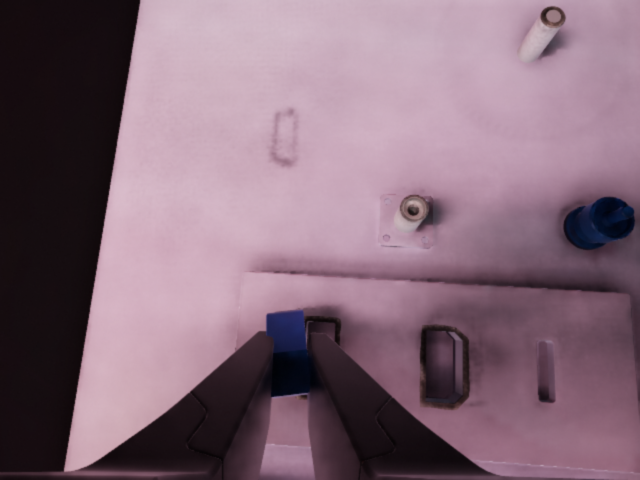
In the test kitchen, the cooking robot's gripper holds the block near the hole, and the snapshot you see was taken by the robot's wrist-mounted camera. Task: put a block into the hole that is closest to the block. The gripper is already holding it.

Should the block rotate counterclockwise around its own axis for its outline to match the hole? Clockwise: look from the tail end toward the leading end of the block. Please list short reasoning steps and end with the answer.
Across its leading end, its midline runs from (277, 344) to (300, 341)
Matched to the hole, that would run from (277, 342) to (300, 343)
So it's rolled about 9° counterclockwise
Answer: no

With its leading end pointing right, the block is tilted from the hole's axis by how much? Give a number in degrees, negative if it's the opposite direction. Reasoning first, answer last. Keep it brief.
Leading end at (289, 343)
20 mm back along its center line: (288, 364)
If it were straight, that would be at (280, 345)
The difference has a component of 8.7 px right
At about 4.25 px/mm, that's 8.7 / 4.25 = 2.0 mm
Its tail end leans asin(2.0 / 20) = 6° that way, so its leading end points left
Answer: -6

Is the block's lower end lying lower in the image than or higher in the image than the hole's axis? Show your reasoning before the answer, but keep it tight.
Leading end at (289, 343), hole at (318, 357)
Gap along the axis ≈ 8.3 mm
Pushed straight in, it lands at (291, 342)
Its miss has a component of 15.2 px up in the image
Scale that way ≈ 3.47 px/mm
Offset = 15.2 / 3.47 = 4.4 mm
Answer: higher

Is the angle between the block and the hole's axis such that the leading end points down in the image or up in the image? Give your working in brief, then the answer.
Leading end at (289, 343)
20 mm back along its center line: (288, 364)
If it were straight, that would be at (280, 345)
The difference has a component of 19.2 px down in the image
At about 4.4 px/mm, that's 19.2 / 4.4 = 4.4 mm
Its tail end leans asin(4.4 / 20) = 13° that way, so its leading end points up in the image
Answer: up

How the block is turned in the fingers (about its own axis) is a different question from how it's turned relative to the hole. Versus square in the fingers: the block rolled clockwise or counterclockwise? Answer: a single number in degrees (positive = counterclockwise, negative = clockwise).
8

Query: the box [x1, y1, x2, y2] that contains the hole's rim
[301, 320, 335, 395]

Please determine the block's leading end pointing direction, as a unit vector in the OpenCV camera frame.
[-0.07, -0.02, 1.00]

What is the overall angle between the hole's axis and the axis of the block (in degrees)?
14°
